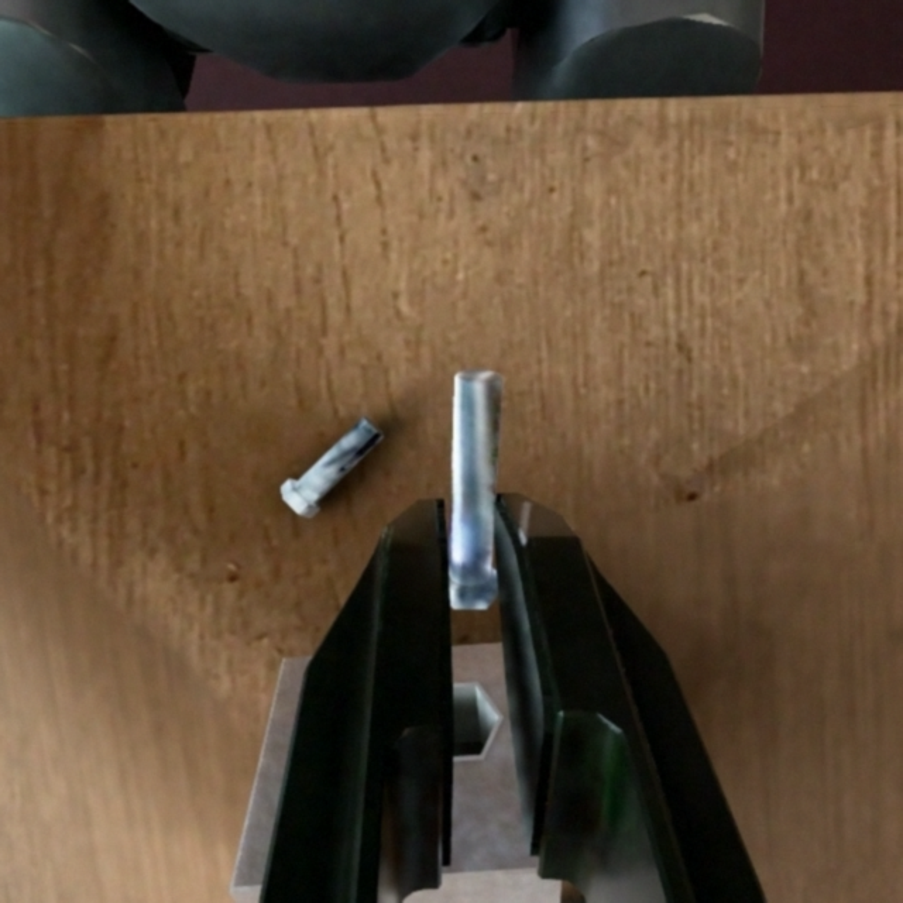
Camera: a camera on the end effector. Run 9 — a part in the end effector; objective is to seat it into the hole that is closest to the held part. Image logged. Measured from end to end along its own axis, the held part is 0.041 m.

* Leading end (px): (468, 593)
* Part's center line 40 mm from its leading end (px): (480, 379)
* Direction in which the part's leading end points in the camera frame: [-0.03, 0.92, 0.39]

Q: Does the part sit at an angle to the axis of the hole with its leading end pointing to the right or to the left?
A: Left

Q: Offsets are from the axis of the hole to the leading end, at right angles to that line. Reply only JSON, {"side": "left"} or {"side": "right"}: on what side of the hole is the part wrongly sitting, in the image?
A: {"side": "right"}

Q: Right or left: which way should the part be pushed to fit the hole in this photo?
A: It should be pushed to the left.

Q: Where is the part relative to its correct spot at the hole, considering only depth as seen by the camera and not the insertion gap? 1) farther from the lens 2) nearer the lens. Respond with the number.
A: 1

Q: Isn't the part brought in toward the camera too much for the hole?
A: No

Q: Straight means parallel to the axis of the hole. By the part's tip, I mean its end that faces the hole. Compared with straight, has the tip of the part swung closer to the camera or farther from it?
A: closer

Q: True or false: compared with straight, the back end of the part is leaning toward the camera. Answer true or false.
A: false
